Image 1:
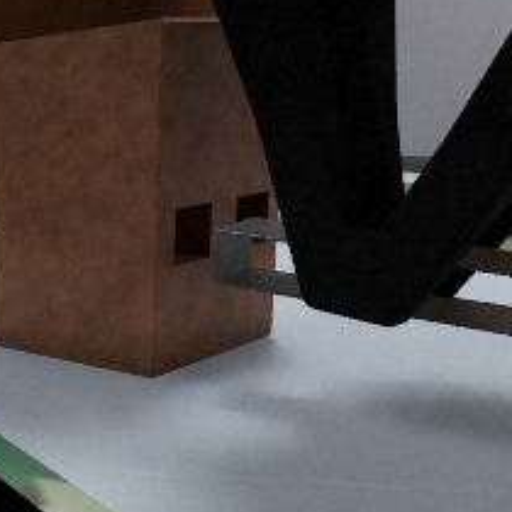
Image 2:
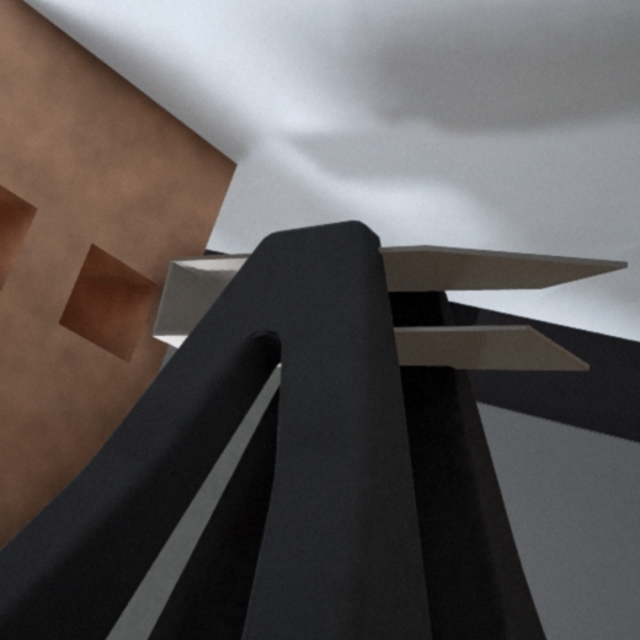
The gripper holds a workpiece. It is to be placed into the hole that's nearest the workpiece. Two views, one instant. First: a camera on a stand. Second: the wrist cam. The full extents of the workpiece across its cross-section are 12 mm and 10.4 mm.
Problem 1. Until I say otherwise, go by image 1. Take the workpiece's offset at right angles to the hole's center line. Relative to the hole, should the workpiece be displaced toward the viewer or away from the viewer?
Away from the viewer
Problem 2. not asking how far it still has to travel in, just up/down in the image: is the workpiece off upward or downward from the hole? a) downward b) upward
a
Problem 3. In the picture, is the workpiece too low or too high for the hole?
It's too low in the picture.
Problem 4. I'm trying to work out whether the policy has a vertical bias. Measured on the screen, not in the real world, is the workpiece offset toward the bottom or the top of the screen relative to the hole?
Bottom
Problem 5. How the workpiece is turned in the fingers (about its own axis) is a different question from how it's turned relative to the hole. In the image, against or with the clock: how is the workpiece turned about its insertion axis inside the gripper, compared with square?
against the clock
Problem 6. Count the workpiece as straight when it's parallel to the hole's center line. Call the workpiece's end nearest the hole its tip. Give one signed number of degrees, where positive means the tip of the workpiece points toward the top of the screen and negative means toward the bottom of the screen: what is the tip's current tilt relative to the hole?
4
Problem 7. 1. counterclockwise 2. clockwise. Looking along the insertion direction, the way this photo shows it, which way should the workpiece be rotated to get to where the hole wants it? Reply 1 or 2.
2
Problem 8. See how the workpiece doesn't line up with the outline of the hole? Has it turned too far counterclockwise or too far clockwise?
counterclockwise
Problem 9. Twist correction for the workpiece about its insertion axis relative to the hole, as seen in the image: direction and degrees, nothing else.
clockwise 5°
